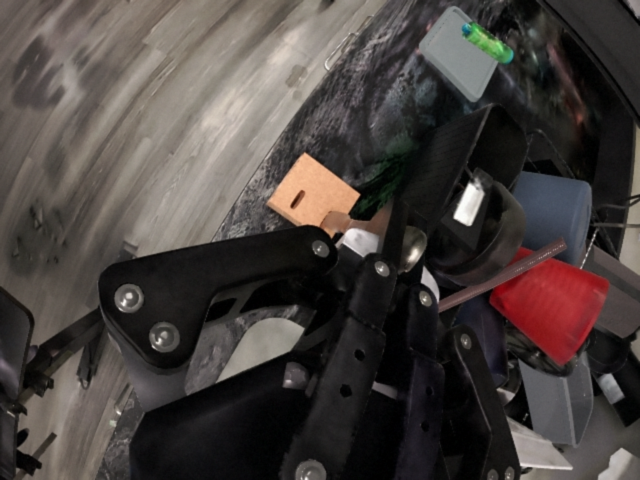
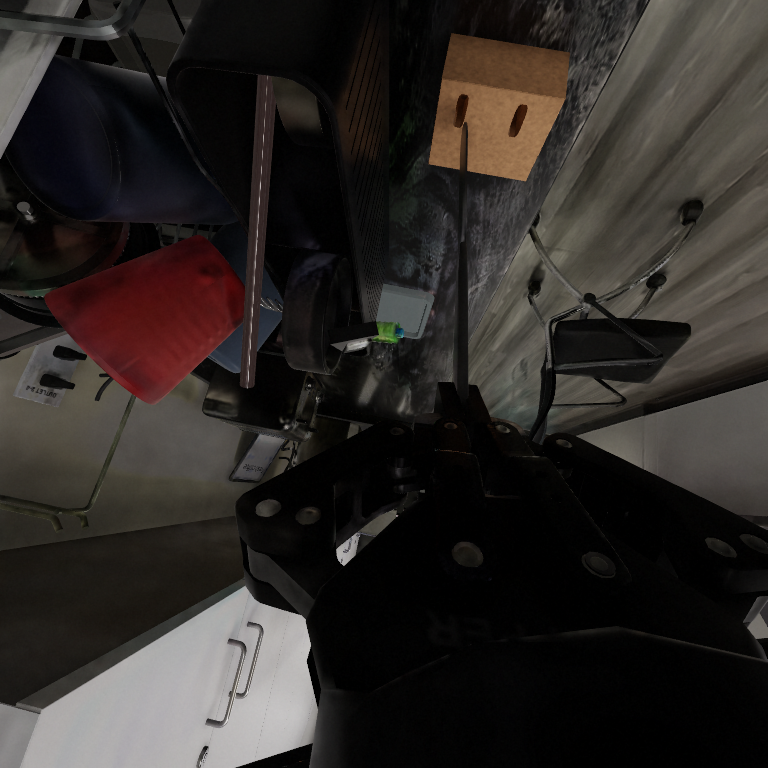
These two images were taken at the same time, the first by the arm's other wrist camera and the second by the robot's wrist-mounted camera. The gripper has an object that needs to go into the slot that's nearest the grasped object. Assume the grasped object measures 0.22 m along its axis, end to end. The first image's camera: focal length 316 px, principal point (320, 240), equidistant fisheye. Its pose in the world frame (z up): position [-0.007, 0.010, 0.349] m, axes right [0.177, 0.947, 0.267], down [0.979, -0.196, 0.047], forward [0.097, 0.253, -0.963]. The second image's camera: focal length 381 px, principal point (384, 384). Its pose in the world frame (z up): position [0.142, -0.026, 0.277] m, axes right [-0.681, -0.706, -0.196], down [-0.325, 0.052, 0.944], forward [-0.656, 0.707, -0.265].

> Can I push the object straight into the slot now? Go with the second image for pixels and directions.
Not yet. Tilt the object's back end 6 degrees left and 10 degrees away from the camera, pivoting on its leading end. Move the object 0.4 cm left. Then slide it straight in.
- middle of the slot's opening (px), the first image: (326, 220)
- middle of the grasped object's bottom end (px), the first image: (327, 217)
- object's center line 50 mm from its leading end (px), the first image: (334, 221)
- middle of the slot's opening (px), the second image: (460, 111)
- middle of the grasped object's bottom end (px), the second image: (464, 127)
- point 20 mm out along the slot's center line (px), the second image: (456, 135)
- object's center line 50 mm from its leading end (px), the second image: (463, 180)
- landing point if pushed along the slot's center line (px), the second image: (466, 114)
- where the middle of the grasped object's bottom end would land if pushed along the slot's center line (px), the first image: (324, 217)
